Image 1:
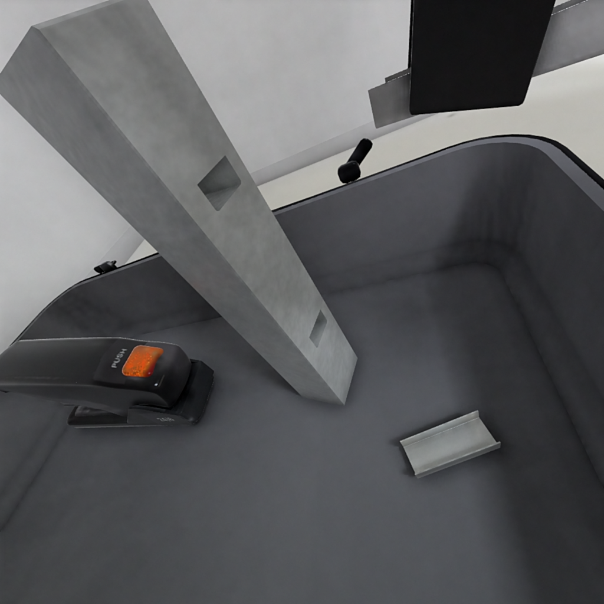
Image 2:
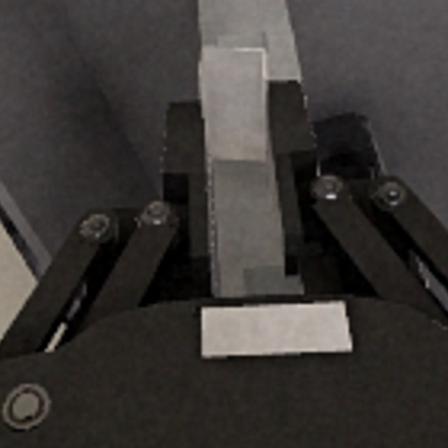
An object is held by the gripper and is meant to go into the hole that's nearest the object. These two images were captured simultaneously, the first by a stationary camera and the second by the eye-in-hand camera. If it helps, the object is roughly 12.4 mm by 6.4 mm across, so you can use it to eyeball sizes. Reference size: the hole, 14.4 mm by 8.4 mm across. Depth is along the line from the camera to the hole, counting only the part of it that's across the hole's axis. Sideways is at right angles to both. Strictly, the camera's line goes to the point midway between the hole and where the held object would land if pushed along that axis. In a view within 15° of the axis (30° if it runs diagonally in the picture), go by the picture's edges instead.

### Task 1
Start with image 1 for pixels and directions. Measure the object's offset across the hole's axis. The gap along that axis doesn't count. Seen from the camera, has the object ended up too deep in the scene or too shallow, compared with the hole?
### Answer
Too deep

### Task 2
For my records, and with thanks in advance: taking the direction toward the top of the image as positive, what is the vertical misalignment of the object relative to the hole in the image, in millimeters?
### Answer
+4.9 mm

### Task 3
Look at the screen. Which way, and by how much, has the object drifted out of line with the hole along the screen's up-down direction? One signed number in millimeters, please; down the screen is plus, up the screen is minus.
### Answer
-4.9 mm

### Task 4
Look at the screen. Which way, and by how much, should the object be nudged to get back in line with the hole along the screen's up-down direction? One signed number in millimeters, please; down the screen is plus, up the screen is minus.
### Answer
+4.9 mm
